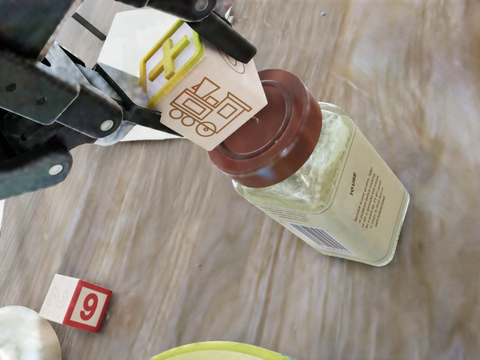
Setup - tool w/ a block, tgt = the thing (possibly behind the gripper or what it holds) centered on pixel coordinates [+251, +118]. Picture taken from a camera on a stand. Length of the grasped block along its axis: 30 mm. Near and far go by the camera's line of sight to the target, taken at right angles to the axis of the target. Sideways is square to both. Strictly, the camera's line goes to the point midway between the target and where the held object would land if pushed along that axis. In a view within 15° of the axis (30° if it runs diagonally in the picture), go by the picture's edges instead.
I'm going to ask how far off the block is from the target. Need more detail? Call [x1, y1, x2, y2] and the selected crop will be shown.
[130, 0, 370, 240]
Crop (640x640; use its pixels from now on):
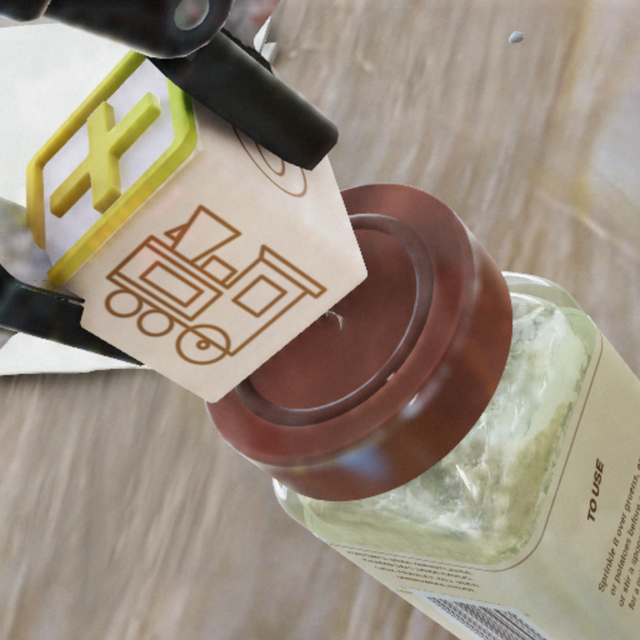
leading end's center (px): (271, 275)
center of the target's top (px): (323, 315)
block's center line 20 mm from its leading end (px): (160, 195)
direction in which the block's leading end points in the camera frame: [0.68, 0.41, 0.61]
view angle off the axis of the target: 47.9°
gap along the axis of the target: 9.5 mm
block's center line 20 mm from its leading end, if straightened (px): (179, 189)
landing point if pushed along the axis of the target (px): (310, 311)

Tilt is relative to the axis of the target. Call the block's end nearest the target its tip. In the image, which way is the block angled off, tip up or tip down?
Tip up

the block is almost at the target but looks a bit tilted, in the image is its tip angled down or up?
its tip is angled up.

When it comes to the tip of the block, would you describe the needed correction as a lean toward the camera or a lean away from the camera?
Away

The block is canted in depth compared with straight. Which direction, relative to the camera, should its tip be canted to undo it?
Away from the camera

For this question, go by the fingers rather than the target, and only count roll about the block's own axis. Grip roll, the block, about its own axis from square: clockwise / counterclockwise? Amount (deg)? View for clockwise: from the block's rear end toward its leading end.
12.8° clockwise

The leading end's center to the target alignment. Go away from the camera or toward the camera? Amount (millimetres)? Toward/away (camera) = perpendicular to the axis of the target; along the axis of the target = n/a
2.6 mm toward

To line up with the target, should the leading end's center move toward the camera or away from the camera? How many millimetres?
2.6 mm toward
